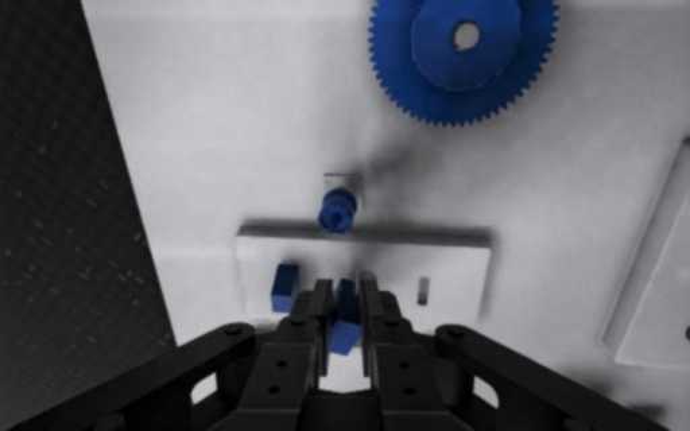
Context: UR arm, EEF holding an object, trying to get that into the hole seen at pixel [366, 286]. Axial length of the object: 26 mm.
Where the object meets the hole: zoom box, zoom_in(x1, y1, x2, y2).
zoom_in(250, 230, 390, 370)
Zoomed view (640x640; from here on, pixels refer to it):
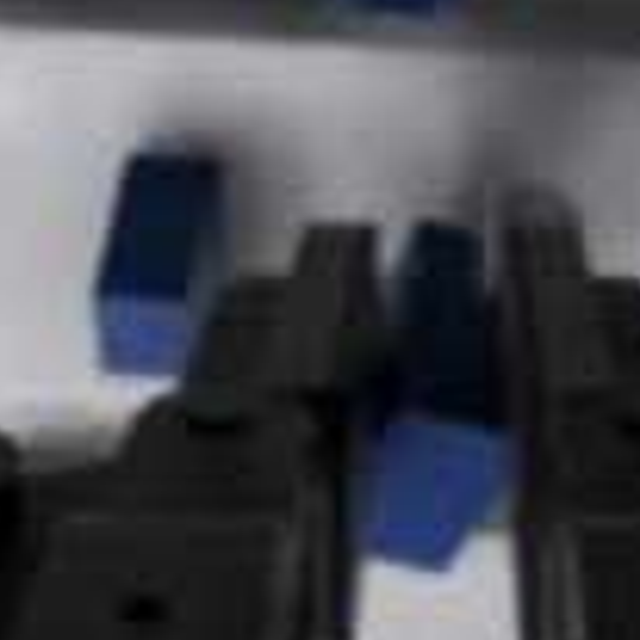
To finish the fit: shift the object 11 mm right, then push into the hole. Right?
No. Tilt the object's back end 6° left and 8° towards the camera, pivoting on its leading end. Then make that move, and push it straight in.
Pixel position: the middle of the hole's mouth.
[534, 256]
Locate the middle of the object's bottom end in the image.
[426, 281]
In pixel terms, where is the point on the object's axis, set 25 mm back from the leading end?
[423, 488]
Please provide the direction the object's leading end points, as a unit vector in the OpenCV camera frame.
[0.01, -0.58, 0.81]
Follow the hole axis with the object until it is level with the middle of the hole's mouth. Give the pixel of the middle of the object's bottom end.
[433, 243]
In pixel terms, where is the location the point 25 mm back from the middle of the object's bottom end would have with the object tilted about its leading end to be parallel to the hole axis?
[395, 457]
